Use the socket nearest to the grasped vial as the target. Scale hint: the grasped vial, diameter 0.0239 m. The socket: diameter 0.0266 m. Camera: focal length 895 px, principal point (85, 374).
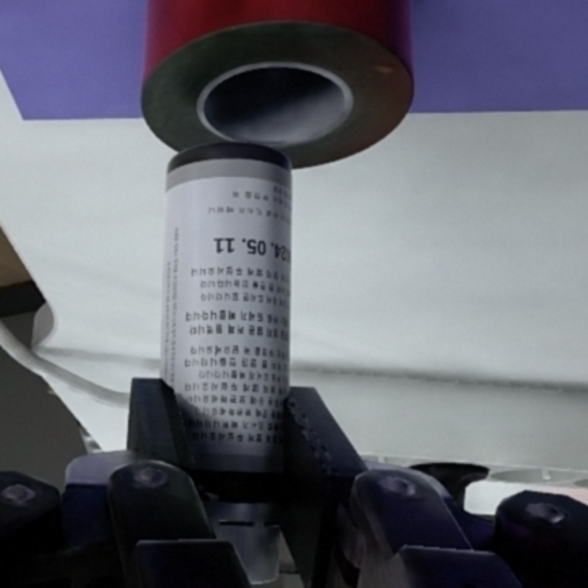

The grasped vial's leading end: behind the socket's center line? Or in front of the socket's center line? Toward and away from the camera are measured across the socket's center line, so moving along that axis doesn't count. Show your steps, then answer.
Leading end at (228, 161), socket at (273, 108)
Gap along the axis ≈ 12.4 mm
Pushed straight in, it lands at (231, 103)
Its miss has a component of 4.9 px toward the viewer
Scale that way ≈ 2.85 px/mm
Offset = 4.9 / 2.85 = 1.7 mm
Answer: In front
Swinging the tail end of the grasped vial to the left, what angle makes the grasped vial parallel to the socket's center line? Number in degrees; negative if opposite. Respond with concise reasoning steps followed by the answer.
Leading end at (228, 161)
50 mm back along its center line: (222, 422)
If it were straight, that would be at (216, 415)
The difference has a component of 6.0 px to the right
At about 5.58 px/mm, that's 6.0 / 5.58 = 1.1 mm
Its tail end leans asin(1.1 / 50) = 1° that way, so its leading end points to the left
Answer: 1
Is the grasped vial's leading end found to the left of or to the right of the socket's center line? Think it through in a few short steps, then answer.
Leading end at (228, 161), socket at (273, 108)
Gap along the axis ≈ 12.4 mm
Pushed straight in, it lands at (231, 103)
Its miss has a component of 42.4 px to the left
Scale that way ≈ 5.21 px/mm
Offset = 42.4 / 5.21 = 8.1 mm
Answer: Left
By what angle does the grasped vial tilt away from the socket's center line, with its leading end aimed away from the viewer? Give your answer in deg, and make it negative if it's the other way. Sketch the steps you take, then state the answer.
If it were straight, the grasped vial would be seen about 61° from end-on
It's seen about 70° from end-on
Its tail end leans 70 - 61 = 9° away from the viewer, so its leading end points toward the viewer
Answer: -9
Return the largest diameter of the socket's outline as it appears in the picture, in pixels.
141 px
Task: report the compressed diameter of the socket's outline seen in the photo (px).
76 px
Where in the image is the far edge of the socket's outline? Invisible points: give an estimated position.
(270, 143)
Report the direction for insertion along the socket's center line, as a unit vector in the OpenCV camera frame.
[0.09, -0.96, 0.26]
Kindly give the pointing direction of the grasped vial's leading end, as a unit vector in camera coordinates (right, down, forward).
[0.04, -0.99, 0.11]
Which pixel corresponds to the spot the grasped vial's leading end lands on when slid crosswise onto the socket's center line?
(271, 165)
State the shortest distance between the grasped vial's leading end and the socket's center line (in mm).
8.3 mm
